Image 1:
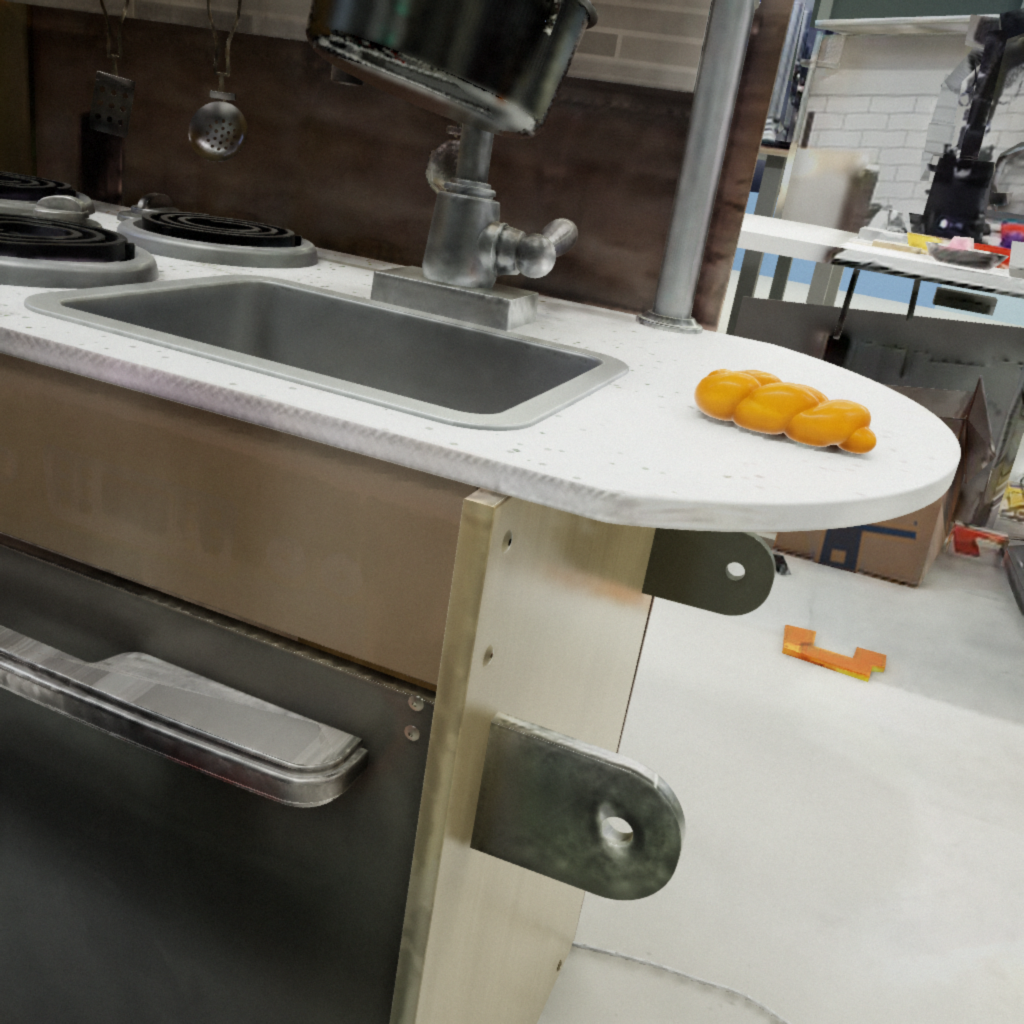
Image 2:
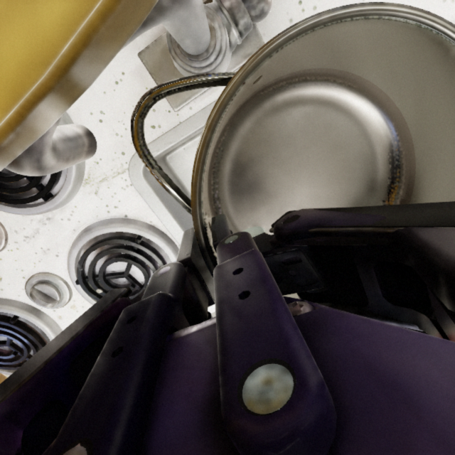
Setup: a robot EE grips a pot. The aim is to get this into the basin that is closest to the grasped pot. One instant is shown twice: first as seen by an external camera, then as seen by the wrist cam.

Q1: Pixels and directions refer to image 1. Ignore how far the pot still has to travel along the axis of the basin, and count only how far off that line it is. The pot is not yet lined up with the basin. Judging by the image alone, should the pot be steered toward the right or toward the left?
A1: Toward the left
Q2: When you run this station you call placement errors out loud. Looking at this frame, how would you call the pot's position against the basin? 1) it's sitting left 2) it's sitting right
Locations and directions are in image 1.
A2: 2
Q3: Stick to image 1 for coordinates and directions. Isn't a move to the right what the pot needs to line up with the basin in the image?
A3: No
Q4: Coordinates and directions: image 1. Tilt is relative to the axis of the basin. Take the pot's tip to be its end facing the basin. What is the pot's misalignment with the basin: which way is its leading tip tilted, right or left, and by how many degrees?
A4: Left, 13 degrees
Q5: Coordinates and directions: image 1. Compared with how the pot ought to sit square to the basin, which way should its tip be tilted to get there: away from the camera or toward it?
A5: Away from the camera
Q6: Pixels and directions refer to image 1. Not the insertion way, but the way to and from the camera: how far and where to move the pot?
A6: 18.9 mm closer to the camera
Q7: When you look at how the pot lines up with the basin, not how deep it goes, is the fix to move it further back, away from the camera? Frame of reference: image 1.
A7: No
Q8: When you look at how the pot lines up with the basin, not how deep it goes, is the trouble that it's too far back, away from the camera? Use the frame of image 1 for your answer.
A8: Yes
